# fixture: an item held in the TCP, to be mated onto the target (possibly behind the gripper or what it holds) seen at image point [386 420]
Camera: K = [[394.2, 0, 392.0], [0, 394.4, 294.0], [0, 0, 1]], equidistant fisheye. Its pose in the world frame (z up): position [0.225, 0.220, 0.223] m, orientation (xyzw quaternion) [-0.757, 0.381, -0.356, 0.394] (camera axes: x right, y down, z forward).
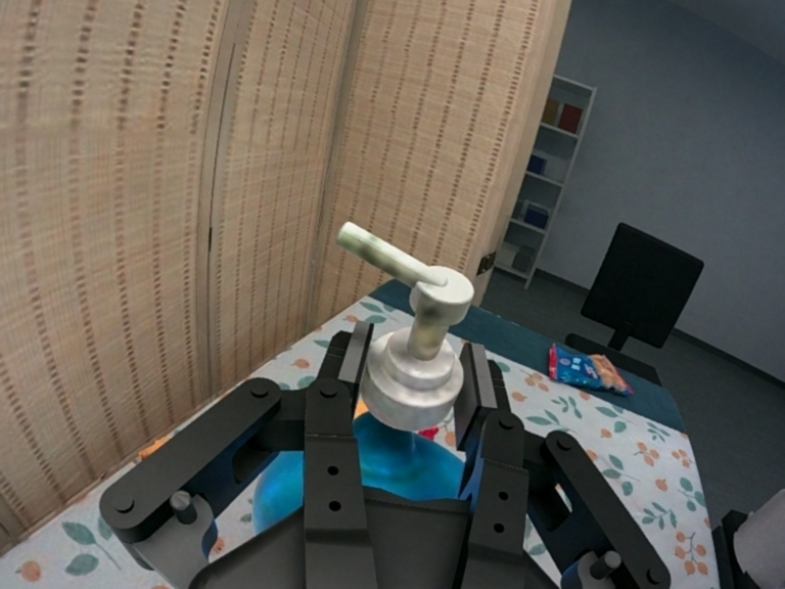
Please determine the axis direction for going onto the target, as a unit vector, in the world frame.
[0.00, 0.00, -1.00]

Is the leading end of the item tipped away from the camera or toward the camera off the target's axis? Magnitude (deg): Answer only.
away, 12°

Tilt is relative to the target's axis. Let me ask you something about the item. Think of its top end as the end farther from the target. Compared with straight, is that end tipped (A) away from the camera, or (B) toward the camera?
B

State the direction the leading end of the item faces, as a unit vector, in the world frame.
[0.19, 0.06, -0.98]

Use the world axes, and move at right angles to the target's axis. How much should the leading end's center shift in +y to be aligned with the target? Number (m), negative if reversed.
0.0034
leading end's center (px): x=406, y=392
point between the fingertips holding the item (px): x=414, y=361
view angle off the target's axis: 46°
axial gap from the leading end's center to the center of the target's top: 0.0170 m
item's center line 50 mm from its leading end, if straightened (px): x=446, y=275
